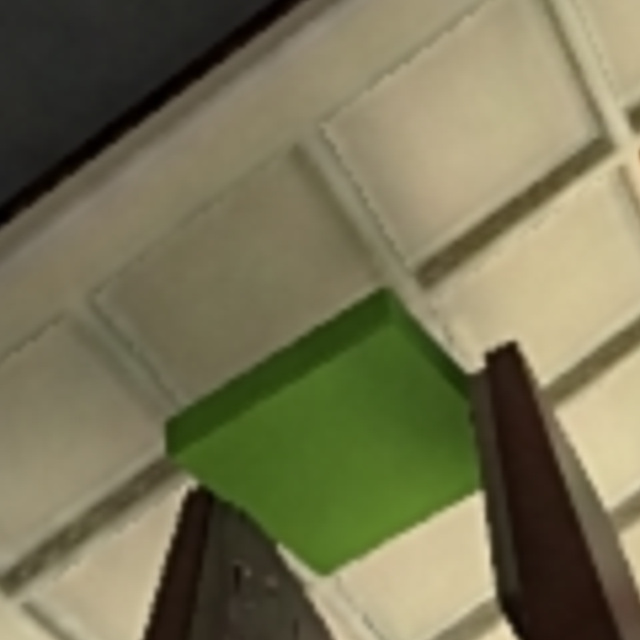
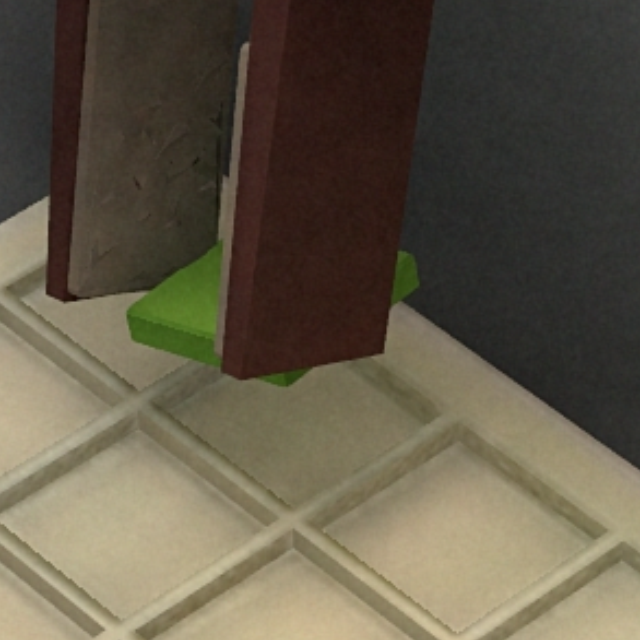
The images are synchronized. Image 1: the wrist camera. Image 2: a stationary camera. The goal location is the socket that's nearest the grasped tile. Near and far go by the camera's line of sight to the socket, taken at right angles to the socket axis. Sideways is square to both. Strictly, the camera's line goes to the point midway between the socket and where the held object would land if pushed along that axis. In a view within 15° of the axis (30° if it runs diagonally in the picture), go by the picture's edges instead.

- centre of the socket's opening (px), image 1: x=255, y=300
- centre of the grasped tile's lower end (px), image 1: x=346, y=427
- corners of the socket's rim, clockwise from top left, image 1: x=84, y=294, x=302, y=138, x=408, y=305, x=213, y=445
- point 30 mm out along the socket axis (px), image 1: x=370, y=470
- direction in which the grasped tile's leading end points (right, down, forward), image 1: [-0.14, -0.70, 0.70]
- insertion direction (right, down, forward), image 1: [-0.39, -0.57, 0.73]
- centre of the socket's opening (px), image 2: x=299, y=406
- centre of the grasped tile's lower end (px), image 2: x=275, y=312
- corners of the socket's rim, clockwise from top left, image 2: x=151, y=400, x=306, y=305, x=447, y=412, x=291, y=511
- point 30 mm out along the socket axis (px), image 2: x=299, y=231
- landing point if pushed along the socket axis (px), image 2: x=275, y=423
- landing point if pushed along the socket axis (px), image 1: x=276, y=323

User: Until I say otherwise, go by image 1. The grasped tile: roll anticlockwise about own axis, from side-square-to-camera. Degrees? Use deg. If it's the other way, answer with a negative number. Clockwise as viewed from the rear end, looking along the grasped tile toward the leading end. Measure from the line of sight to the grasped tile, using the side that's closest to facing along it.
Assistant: 26

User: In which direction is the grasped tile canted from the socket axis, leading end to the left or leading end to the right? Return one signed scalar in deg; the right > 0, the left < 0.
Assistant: 16

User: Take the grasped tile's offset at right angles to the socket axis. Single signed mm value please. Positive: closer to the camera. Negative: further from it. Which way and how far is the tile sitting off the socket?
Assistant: -4.3

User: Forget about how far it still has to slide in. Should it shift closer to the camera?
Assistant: Yes

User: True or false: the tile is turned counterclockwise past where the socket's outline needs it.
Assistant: True

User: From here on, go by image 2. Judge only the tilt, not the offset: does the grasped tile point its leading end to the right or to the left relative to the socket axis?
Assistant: right

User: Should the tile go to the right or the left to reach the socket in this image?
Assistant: The right
